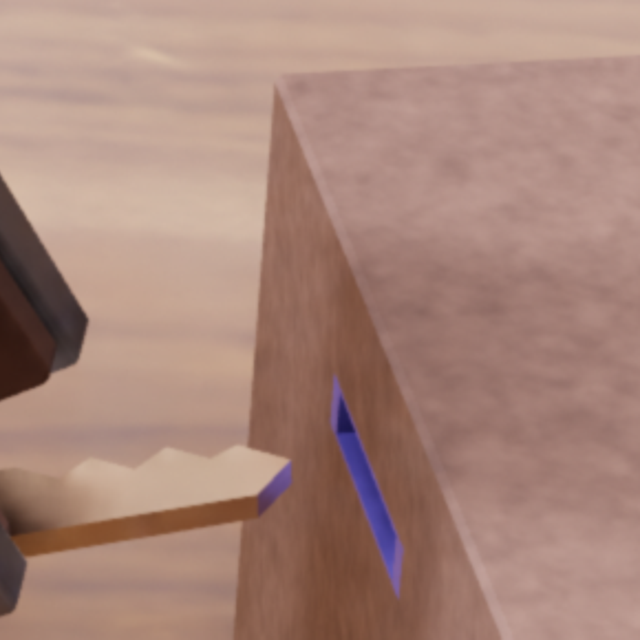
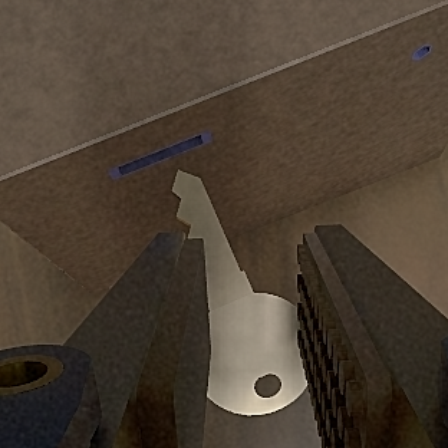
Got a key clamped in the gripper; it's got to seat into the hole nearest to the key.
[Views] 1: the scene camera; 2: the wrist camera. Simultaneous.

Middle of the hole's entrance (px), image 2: [160, 155]
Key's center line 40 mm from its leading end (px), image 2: [264, 380]
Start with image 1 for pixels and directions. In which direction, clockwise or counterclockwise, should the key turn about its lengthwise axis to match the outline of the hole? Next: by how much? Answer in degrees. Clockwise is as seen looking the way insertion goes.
Counterclockwise, 1°
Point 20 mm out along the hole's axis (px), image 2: [198, 253]
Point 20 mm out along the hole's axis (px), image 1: [66, 503]
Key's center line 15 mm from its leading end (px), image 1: [65, 508]
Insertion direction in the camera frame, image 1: [0.99, -0.04, 0.15]
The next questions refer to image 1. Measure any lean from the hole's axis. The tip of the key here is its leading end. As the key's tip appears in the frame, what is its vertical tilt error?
Tip tilted up
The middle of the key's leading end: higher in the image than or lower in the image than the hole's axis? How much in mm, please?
Higher, 1.0 mm
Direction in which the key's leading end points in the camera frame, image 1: [0.98, -0.13, 0.12]
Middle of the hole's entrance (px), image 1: [365, 483]
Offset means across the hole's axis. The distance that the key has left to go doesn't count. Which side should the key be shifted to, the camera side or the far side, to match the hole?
The far side, 3.4 mm.
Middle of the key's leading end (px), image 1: [292, 473]
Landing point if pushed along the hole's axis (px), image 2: [168, 143]
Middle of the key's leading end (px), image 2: [179, 171]
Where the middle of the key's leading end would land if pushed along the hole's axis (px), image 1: [376, 467]
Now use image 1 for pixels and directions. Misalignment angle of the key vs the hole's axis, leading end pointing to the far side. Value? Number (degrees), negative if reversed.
-3
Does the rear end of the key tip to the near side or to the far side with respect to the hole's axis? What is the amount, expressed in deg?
Far side, 3°
